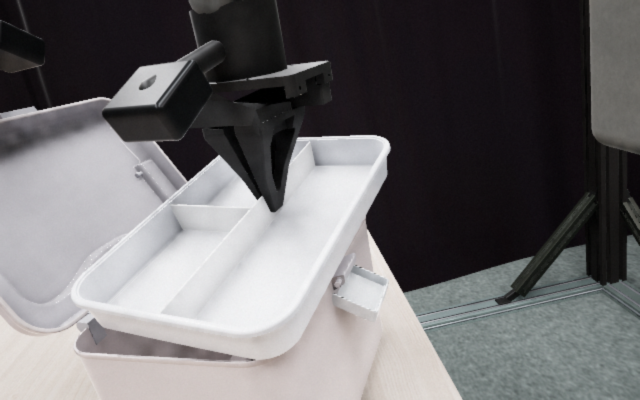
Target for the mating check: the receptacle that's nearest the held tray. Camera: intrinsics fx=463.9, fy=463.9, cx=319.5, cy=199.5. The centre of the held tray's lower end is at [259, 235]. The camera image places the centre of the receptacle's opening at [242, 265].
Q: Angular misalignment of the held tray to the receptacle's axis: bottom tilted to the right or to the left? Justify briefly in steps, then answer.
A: Bottom at [259, 235]
20 mm back along its center line: [252, 213]
If it were straight, that would be at [253, 210]
The difference has a component of 1.9 px to the left
At about 1.41 px/mm, that's 1.9 / 1.41 = 1.3 mm
Its back end leans asin(1.3 / 20) = 4° that way, so its bottom points to the right
=> Right
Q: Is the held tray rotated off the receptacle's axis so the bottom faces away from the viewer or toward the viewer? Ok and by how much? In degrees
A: Away, 11 degrees
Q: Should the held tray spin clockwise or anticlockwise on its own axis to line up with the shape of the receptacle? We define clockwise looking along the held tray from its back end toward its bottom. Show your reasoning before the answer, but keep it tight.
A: Across its bottom, its midline runs from [182, 230] to [352, 242]
Matched to the receptacle, that would run from [176, 236] to [356, 234]
So it's rolled about 6° clockwise
=> Anticlockwise
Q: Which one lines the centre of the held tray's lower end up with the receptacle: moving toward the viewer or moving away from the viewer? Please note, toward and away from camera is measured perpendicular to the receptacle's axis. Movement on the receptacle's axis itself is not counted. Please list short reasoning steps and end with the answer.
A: Bottom at [259, 235], receptacle at [242, 265]
Gap along the axis ≈ 24.6 mm
Pushed straight in, it lands at [267, 265]
Its miss has a component of 7.0 px toward the viewer
Scale that way ≈ 0.54 px/mm
Offset = 7.0 / 0.54 = 13.0 mm
=> Away
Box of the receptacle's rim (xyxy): [58, 206, 369, 363]
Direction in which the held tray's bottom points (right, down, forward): [0.22, 0.84, 0.49]
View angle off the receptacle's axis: 66 degrees
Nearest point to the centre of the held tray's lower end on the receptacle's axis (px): [234, 236]
